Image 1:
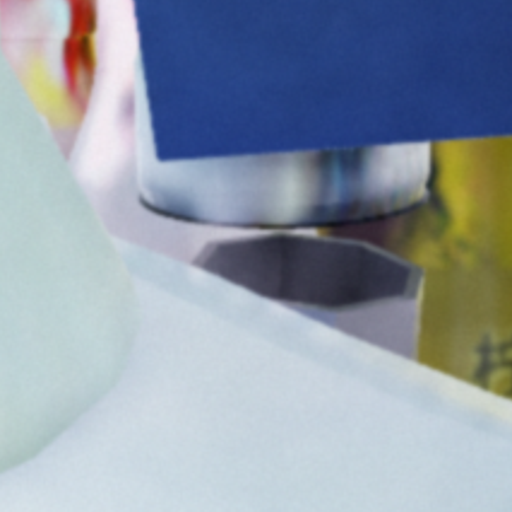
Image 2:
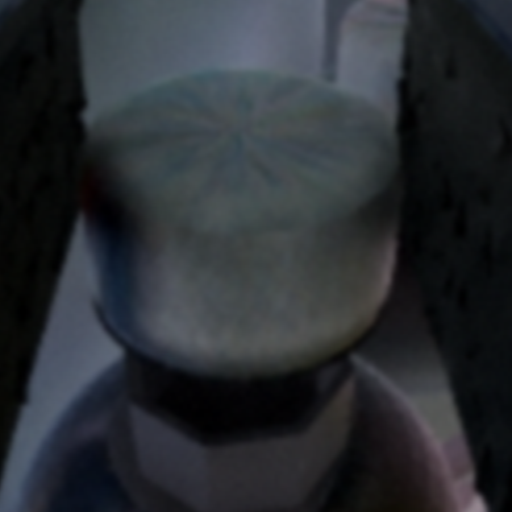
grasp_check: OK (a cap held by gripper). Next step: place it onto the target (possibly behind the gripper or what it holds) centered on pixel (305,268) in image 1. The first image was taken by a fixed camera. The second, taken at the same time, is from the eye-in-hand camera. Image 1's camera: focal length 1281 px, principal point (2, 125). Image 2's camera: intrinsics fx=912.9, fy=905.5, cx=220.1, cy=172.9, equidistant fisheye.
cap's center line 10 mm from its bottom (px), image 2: (239, 202)
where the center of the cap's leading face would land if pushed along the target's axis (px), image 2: (240, 327)
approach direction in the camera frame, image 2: [0.02, 0.78, 0.62]
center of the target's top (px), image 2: (235, 351)
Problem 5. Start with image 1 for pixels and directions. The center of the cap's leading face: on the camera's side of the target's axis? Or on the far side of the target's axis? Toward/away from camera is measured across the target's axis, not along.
far side
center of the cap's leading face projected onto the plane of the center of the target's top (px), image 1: (276, 261)
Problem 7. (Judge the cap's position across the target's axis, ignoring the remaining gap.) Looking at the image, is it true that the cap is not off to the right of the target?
Yes
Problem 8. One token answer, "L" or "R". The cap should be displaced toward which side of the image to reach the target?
R
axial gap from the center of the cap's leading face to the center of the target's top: 8 mm
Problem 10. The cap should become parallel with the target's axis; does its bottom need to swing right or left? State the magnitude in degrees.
4° left
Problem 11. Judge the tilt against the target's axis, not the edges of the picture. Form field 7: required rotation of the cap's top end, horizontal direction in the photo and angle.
Right, 4°
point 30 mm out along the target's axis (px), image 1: (321, 2)
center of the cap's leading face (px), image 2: (239, 277)
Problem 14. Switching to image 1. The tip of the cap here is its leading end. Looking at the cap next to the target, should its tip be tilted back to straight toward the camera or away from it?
Its tip should be tilted back away from the camera.
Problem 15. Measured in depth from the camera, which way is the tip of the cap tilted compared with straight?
Toward the camera
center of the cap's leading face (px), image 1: (280, 192)
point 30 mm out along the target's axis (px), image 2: (231, 132)
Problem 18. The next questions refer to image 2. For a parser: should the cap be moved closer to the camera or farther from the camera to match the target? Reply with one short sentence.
It should be moved closer to the camera.
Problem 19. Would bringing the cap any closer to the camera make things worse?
No
